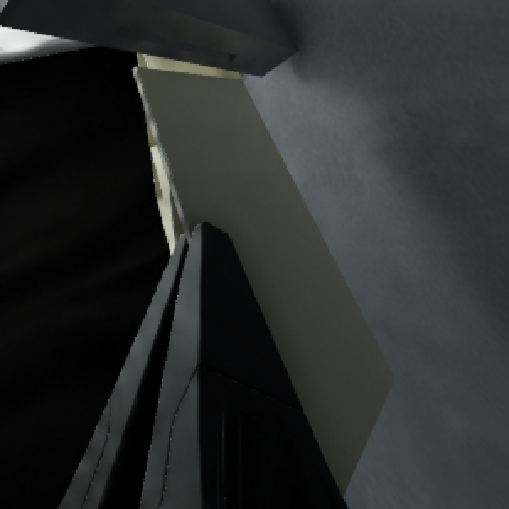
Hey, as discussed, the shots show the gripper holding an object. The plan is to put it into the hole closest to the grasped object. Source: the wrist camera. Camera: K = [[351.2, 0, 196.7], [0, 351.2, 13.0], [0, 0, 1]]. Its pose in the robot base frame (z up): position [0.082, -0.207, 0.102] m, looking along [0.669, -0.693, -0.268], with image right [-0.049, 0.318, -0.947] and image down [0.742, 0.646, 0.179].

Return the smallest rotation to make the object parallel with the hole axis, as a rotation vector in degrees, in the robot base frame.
[4, -1, 0]
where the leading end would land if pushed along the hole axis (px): (187, 52)
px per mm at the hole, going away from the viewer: 1.2
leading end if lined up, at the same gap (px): (192, 69)
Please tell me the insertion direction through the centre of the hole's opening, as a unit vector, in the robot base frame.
[-0.17, -0.99, 0.00]
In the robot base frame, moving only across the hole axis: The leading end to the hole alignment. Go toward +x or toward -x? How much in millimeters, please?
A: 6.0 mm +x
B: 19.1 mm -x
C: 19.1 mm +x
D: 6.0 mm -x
D
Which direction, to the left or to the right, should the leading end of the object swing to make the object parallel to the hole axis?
right
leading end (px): (195, 75)
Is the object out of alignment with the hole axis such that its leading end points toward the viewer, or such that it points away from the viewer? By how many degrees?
toward, 1°
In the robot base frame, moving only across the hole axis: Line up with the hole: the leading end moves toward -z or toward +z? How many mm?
+z, 2.0 mm
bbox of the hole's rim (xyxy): [111, 26, 238, 60]
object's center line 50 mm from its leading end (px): (248, 196)
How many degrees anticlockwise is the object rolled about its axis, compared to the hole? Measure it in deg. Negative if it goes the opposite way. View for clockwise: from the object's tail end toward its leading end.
-1
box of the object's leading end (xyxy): [132, 66, 241, 81]
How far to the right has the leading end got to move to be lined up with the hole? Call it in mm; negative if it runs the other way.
-0.4
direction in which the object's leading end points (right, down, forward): [-0.37, -0.75, 0.55]
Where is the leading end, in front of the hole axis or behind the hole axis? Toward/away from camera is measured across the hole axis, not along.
behind
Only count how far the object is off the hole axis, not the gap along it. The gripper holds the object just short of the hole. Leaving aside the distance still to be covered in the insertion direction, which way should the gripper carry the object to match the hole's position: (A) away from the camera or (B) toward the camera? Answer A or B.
B
